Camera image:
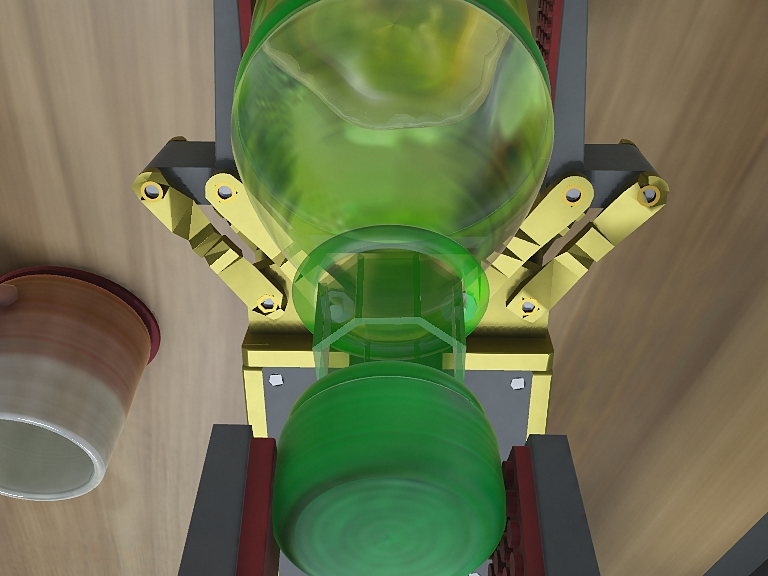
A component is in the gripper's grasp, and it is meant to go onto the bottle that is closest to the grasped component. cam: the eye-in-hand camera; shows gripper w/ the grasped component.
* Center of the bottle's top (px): (389, 366)
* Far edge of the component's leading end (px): (386, 499)
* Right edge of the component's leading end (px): (488, 433)
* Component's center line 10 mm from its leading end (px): (387, 491)
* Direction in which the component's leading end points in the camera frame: [-0.01, -0.60, 0.80]
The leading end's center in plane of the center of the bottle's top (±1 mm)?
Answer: No
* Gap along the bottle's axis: 13.4 mm
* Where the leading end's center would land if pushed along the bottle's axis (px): (388, 357)
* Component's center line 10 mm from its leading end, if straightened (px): (386, 499)
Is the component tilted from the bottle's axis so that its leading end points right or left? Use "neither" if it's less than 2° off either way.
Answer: neither
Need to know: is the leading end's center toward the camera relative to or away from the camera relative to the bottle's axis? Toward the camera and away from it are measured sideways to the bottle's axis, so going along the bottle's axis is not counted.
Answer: Toward
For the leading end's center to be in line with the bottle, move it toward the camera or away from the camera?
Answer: Away
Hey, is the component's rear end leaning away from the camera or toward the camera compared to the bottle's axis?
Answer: Toward
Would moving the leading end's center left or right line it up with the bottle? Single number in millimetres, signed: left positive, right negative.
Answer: -0.3
